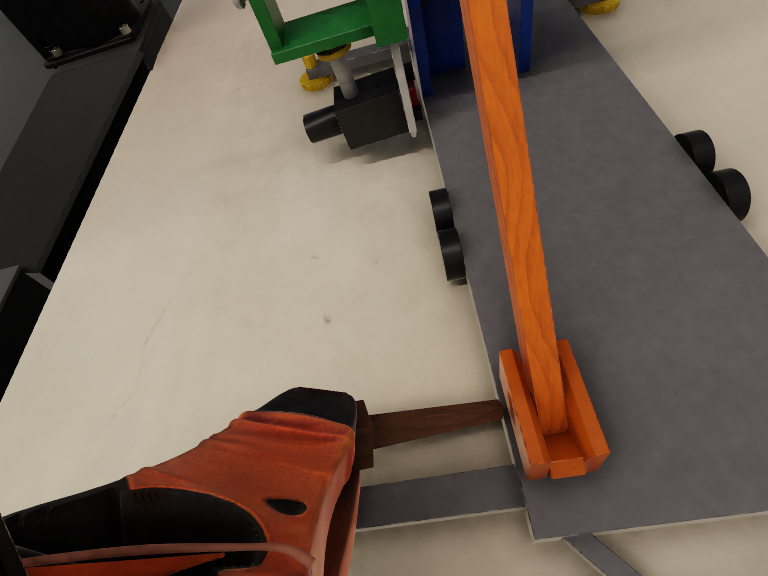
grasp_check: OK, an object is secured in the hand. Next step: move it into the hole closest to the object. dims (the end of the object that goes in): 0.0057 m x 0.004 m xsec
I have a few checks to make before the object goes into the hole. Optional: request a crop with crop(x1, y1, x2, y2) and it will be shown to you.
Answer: crop(400, 350, 530, 480)
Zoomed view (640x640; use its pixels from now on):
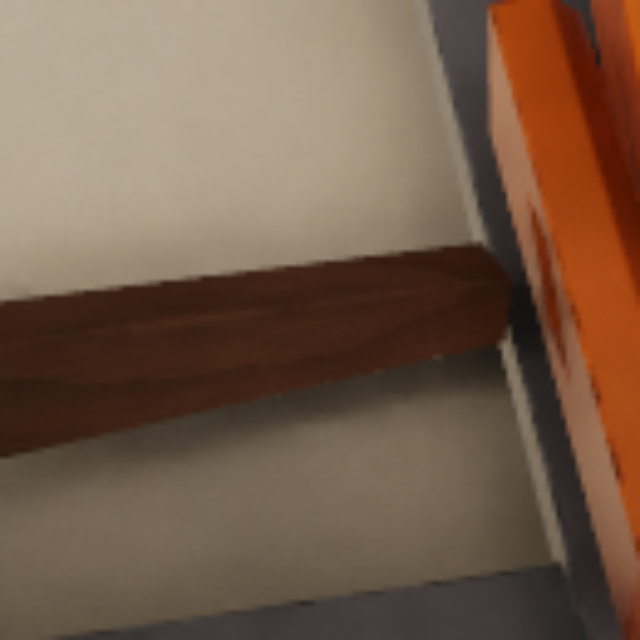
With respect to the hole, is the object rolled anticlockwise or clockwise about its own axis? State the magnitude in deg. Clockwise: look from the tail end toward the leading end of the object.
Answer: 7° clockwise
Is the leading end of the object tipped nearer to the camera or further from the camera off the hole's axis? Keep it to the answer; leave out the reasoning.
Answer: further
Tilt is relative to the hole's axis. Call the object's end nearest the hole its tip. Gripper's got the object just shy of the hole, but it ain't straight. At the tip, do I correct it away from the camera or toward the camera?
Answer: Toward
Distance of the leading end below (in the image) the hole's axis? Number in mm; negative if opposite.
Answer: -0.3
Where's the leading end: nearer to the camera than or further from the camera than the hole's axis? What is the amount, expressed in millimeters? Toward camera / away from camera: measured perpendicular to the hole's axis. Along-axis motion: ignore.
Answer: Unclear from this view: probably between 11.0 mm nearer and 4.0 mm further. A closer look or another angle would help.
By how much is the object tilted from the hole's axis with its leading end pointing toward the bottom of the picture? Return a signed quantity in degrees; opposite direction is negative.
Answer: 0
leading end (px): [495, 291]
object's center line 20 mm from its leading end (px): [182, 347]
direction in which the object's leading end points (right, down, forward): [0.97, -0.10, 0.22]
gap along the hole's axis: 3.3 mm
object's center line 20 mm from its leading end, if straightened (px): [169, 350]
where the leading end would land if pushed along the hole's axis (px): [549, 281]
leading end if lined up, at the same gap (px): [495, 296]
